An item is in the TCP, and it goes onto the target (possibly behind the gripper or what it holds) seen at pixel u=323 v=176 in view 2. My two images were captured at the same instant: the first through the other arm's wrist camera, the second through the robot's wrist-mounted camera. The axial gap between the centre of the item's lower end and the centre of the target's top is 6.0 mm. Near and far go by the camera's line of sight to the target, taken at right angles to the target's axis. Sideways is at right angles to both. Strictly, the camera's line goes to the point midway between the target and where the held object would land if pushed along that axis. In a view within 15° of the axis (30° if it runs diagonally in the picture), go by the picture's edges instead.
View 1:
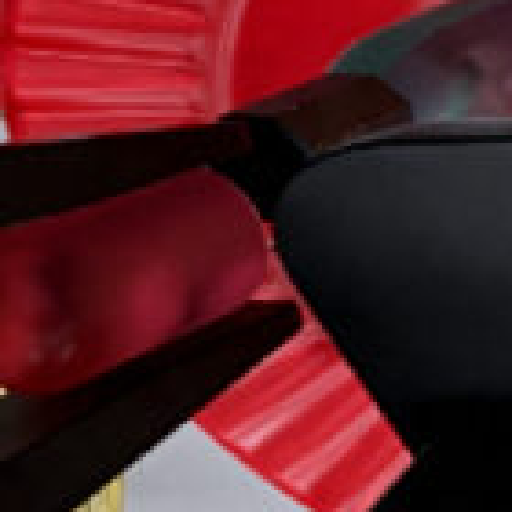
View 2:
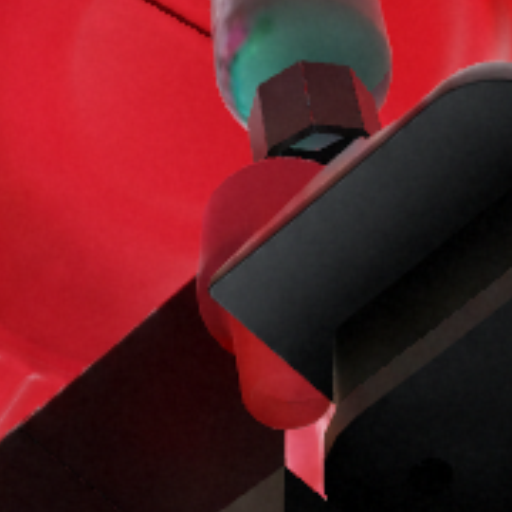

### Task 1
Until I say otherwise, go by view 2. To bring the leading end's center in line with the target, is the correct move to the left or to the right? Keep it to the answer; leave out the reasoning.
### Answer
Right

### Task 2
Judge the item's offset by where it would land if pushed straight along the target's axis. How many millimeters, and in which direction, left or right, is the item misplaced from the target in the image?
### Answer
5.4 mm, left

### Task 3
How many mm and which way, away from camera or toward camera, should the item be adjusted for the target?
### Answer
1.9 mm toward the camera.

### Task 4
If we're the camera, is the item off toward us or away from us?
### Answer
away from us

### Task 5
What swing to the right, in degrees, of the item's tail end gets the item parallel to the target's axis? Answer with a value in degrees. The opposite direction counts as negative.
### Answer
3

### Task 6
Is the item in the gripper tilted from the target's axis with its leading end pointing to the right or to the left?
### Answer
Right

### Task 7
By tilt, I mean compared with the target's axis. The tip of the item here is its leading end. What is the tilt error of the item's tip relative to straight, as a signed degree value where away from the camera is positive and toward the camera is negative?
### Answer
+11°

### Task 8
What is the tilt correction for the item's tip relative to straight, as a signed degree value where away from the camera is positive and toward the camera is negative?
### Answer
-11°
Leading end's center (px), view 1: (209, 234)
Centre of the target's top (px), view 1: (258, 170)
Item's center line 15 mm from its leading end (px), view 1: (24, 307)
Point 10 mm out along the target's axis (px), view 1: (164, 212)
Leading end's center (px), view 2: (289, 227)
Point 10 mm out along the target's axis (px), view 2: (334, 230)
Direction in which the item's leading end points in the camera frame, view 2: [0.06, -0.40, 0.91]
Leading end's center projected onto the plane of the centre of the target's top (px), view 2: (283, 195)
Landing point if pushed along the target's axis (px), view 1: (263, 208)

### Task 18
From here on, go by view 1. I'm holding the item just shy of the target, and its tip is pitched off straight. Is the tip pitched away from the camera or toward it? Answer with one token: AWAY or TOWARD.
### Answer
TOWARD

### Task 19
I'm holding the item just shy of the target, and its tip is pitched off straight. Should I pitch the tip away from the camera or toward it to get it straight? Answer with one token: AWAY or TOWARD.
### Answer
AWAY
